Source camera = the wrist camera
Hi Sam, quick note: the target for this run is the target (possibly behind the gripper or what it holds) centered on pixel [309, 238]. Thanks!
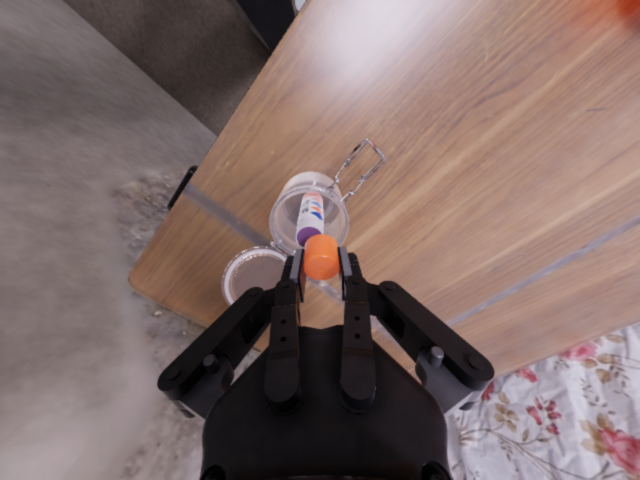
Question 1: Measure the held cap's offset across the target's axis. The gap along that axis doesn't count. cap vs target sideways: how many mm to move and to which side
10 mm, left

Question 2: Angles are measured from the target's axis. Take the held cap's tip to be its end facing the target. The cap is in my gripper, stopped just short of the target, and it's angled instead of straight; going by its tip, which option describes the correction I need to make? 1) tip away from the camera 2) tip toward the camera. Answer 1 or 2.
1

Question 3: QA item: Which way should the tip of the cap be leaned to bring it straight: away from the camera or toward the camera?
The tip should be leaned 8.7° away from the camera.

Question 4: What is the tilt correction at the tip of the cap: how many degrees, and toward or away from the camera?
8.7° away from the camera
